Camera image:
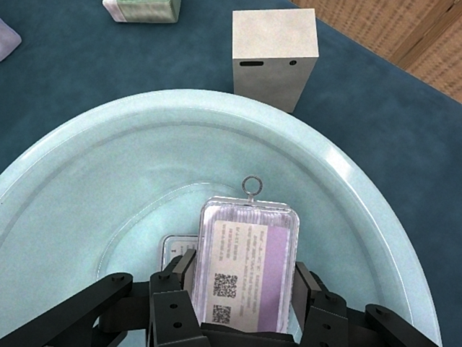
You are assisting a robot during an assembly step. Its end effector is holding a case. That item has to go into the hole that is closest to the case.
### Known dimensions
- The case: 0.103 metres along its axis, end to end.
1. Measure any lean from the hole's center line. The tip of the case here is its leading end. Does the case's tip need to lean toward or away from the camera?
It needs to lean away from the camera.
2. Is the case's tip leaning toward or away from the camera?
It's leaning toward the camera.
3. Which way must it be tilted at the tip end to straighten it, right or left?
left
